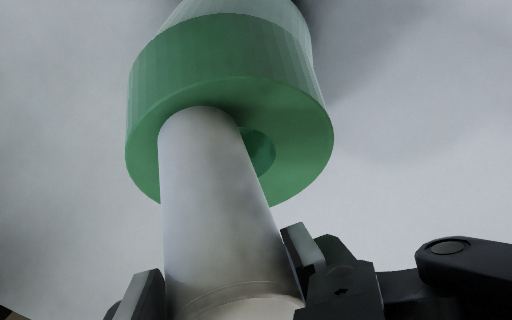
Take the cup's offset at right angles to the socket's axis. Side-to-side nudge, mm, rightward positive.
11.3 mm
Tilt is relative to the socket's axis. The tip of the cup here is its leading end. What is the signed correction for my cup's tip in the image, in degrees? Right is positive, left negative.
5°
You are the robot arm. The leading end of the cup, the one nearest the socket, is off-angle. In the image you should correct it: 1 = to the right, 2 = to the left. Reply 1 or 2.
1
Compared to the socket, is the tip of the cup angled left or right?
Left.
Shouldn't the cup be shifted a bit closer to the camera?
No
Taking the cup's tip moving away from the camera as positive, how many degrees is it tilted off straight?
8°
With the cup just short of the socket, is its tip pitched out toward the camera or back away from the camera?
Back away from the camera
